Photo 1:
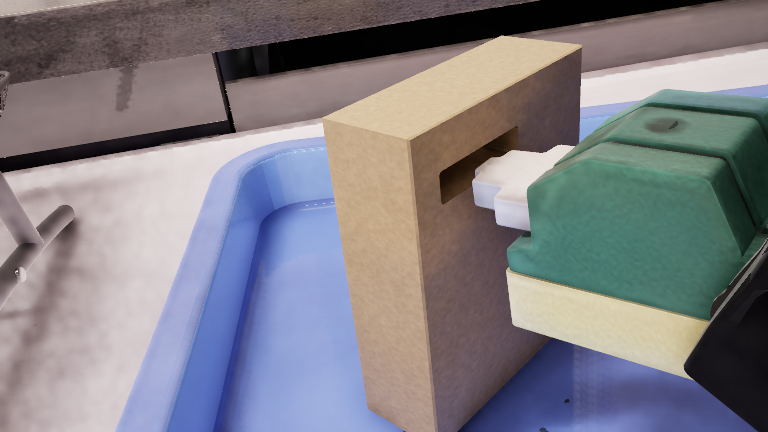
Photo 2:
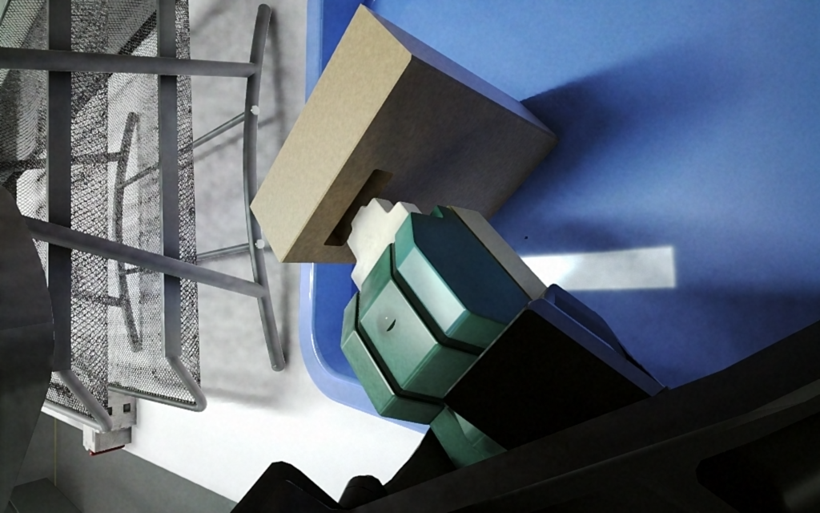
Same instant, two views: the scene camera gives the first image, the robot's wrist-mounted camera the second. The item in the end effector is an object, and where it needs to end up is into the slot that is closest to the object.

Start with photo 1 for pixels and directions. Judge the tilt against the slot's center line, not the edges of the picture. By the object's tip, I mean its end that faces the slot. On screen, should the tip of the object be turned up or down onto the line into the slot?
up
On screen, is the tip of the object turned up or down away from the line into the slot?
down
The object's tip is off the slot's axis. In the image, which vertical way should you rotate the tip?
Up
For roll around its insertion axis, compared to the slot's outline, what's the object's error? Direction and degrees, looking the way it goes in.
Counterclockwise 2°
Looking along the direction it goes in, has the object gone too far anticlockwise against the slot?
Yes
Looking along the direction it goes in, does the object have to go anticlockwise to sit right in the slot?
No
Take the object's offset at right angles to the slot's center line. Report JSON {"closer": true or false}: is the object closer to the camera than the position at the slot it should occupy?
{"closer": false}
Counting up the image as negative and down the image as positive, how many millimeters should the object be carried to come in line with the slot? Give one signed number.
-3 mm
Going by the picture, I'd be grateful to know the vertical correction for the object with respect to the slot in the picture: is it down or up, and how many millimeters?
Up, 3 mm
